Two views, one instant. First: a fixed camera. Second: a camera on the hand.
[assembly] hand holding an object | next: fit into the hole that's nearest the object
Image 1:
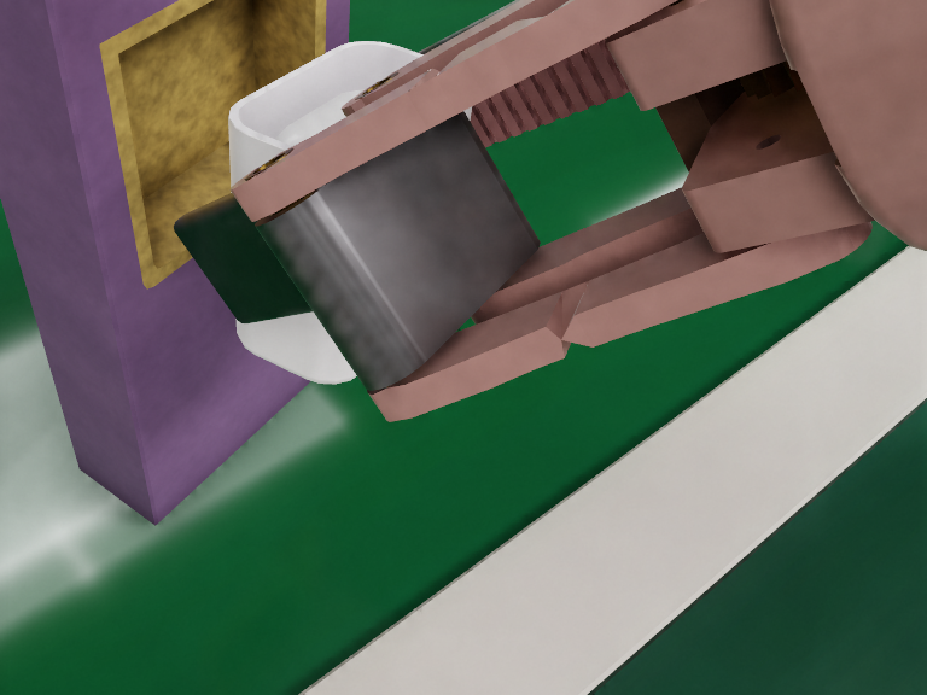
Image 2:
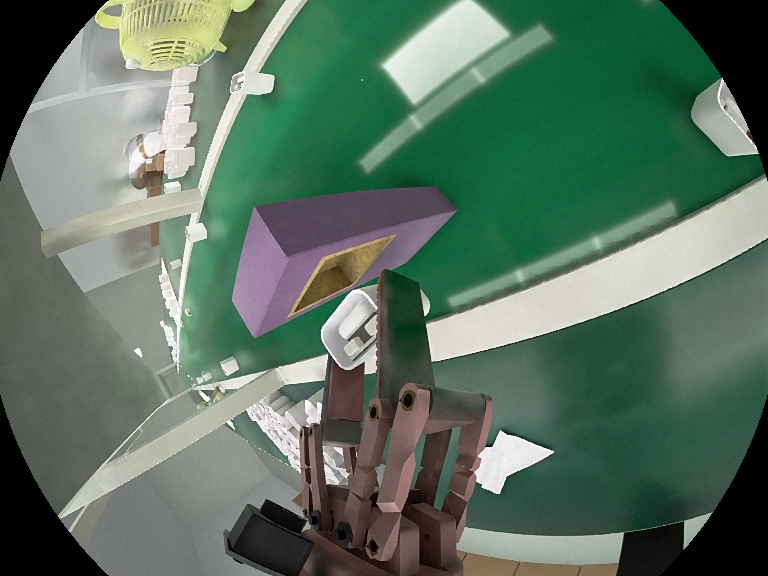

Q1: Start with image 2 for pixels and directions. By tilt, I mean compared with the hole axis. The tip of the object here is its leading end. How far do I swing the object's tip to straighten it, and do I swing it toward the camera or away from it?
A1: 6.9°, toward the camera
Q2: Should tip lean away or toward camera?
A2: toward
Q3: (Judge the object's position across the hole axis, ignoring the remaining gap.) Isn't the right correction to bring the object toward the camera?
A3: Yes
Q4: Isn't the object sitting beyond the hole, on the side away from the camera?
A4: Yes
